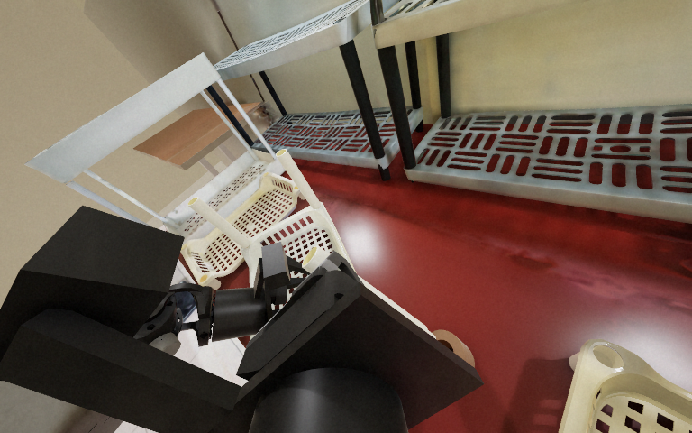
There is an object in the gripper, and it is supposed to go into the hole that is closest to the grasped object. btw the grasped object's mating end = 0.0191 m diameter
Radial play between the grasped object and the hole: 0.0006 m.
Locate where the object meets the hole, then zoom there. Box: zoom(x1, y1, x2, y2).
zoom(380, 290, 480, 390)
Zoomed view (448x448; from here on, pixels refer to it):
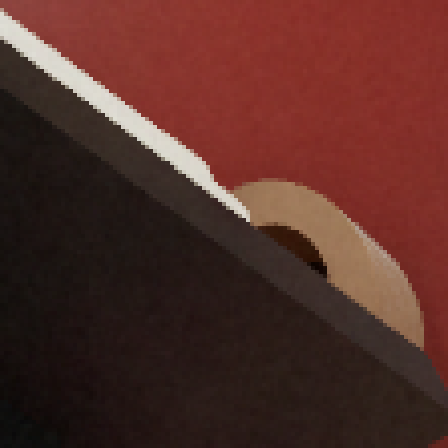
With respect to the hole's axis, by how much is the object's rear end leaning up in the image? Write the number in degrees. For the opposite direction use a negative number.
+12
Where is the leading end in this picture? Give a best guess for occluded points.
(220, 231)
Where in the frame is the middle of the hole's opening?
(280, 274)
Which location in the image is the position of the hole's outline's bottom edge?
(295, 328)
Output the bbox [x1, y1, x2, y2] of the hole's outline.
[233, 223, 328, 328]
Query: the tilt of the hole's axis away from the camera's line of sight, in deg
20 degrees
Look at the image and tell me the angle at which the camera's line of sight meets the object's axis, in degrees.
42 degrees
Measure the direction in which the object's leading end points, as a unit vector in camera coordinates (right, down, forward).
[0.74, 0.61, 0.27]
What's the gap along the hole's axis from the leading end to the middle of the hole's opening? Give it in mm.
29.2 mm
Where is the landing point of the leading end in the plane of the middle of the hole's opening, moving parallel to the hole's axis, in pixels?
(269, 267)
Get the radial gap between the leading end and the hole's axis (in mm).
2.6 mm
